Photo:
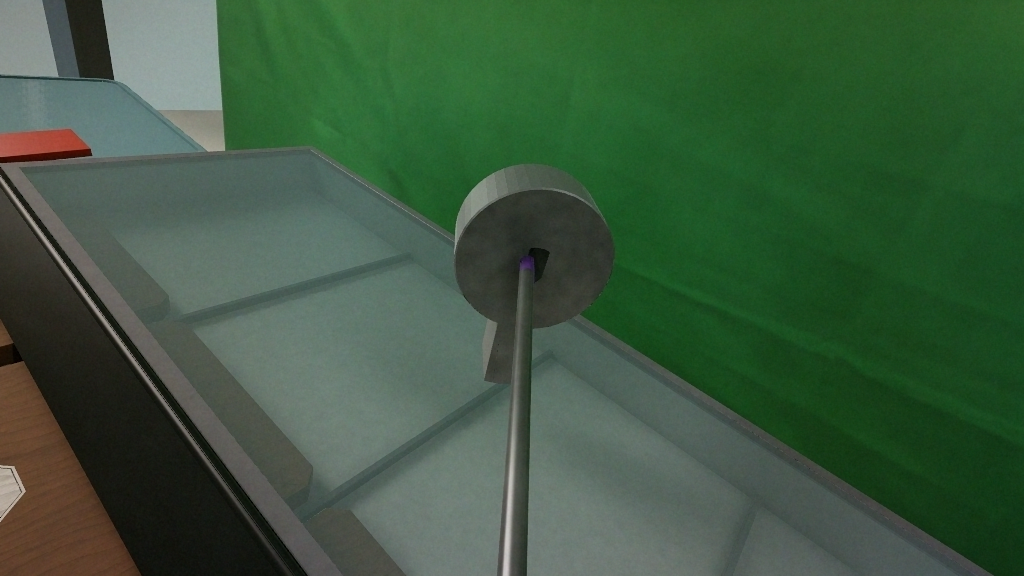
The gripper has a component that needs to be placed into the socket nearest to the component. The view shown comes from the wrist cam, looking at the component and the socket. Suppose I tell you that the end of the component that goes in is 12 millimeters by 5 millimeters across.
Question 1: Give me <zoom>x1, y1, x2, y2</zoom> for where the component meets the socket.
<zoom>470, 220, 580, 330</zoom>
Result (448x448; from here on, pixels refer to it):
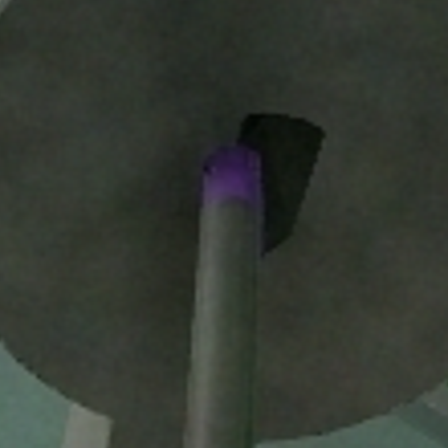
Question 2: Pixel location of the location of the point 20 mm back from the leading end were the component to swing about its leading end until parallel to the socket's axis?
[261, 315]
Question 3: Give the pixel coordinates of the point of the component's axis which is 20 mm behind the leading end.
[231, 311]
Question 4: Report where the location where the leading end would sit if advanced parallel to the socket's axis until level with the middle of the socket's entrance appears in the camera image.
[234, 186]
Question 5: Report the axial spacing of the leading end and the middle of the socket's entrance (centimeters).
0.2
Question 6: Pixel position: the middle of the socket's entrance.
[265, 184]
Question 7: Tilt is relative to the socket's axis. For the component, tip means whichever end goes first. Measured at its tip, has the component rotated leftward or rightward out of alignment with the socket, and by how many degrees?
Rightward, 7°
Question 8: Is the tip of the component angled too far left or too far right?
Too far right
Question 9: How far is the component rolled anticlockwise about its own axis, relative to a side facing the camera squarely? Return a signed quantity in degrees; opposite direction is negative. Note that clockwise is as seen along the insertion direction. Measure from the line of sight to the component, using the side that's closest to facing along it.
7
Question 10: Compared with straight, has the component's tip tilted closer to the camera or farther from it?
Farther from the camera.
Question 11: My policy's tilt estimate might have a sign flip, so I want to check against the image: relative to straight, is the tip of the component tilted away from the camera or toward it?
The tip is tilted away from the camera.
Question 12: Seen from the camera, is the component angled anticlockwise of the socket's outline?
Yes
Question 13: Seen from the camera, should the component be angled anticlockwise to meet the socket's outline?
No
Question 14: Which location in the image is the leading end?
[236, 197]
